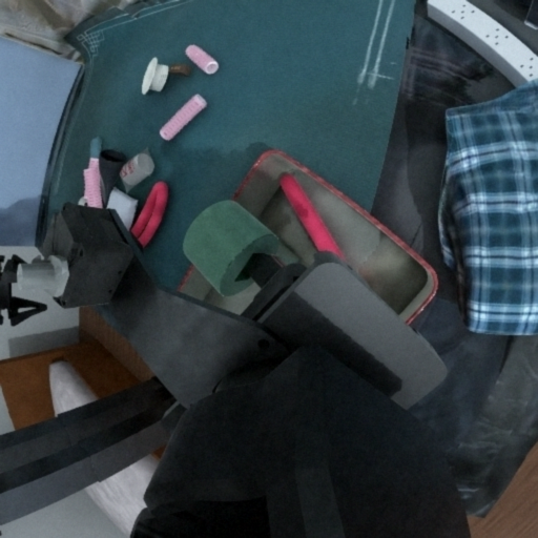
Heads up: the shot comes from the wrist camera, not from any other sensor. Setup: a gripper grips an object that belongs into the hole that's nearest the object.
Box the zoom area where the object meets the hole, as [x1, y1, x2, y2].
[190, 210, 300, 320]
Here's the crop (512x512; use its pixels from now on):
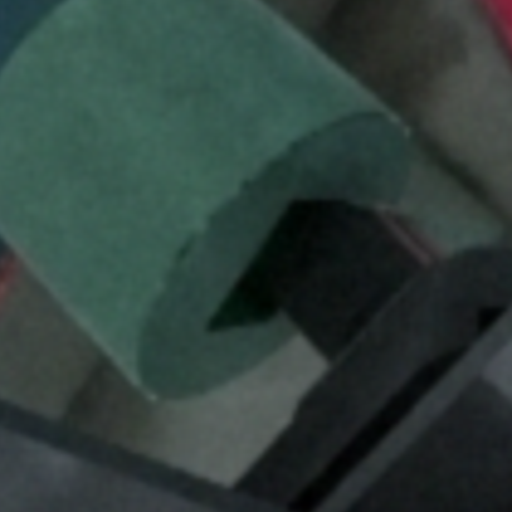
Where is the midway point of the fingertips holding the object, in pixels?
[489, 417]
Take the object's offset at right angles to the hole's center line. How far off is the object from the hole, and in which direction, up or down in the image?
8 mm up
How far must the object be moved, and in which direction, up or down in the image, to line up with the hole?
8 mm down
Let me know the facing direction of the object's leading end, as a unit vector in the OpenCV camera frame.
[-0.64, -0.70, 0.31]
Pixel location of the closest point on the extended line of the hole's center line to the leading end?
[285, 269]
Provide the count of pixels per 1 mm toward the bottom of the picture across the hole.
6.5
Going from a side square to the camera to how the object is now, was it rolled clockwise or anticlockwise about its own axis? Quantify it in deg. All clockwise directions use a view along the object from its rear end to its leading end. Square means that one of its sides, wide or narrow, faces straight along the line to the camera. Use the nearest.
Anticlockwise, 19°
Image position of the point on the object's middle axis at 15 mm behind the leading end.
[382, 301]
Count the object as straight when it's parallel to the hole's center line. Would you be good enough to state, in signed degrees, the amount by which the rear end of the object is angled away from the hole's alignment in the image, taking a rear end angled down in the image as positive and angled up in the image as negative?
+4°
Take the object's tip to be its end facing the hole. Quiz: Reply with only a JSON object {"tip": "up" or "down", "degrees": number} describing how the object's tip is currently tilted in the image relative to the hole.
{"tip": "up", "degrees": 4}
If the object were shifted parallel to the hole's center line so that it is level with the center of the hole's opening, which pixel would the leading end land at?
[314, 227]
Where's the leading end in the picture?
[319, 232]
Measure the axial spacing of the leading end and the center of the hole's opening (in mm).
1 mm
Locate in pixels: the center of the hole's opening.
[280, 264]
